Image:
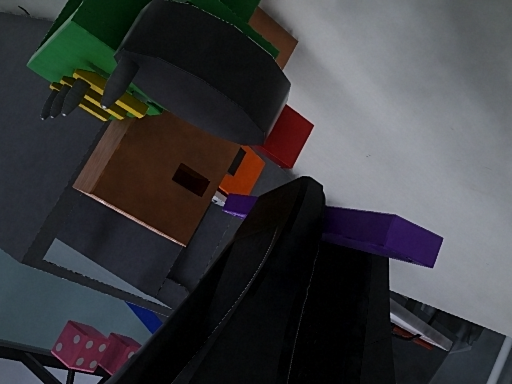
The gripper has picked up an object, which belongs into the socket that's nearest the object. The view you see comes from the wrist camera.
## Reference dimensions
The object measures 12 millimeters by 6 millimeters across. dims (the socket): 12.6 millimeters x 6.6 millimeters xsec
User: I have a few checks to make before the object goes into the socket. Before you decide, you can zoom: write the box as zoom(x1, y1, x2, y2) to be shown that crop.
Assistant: zoom(130, 130, 300, 300)
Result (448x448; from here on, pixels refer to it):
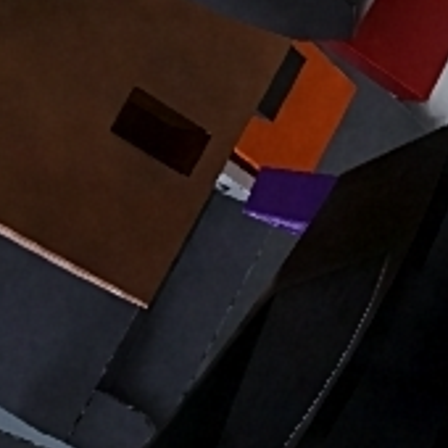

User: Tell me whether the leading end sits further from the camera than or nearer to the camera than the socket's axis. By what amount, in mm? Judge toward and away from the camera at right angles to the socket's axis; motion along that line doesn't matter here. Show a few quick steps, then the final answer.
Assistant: Leading end at (293, 206), socket at (162, 132)
Gap along the axis ≈ 16.1 mm
Pushed straight in, it lands at (236, 192)
Its miss has a component of 85.6 px further from the camera
Scale that way ≈ 7.02 px/mm
Offset = 85.6 / 7.02 = 12.2 mm
So: 12.2 mm further

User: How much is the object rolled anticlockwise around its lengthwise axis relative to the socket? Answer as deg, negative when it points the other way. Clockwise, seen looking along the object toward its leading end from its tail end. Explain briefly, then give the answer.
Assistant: Across its leading end, its midline runs from (284, 229) to (302, 184)
Matched to the socket, that would run from (281, 228) to (304, 185)
So it's rolled about 7° anticlockwise
So: 7

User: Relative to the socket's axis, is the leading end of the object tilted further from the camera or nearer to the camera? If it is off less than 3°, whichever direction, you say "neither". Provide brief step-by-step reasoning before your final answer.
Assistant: Leading end at (293, 206)
10 mm back along its center line: (324, 212)
If it were straight, that would be at (333, 216)
The difference has a component of 9.2 px nearer to the camera
At about 7.46 px/mm, that's 9.2 / 7.46 = 1.2 mm
Its tail end leans asin(1.2 / 10) = 7° that way, so its leading end points further from the camera
So: Further
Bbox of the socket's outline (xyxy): [109, 84, 212, 178]
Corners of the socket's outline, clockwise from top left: (135, 84), (212, 134), (188, 178), (109, 130)
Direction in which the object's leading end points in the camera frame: [-0.39, -0.04, 0.92]
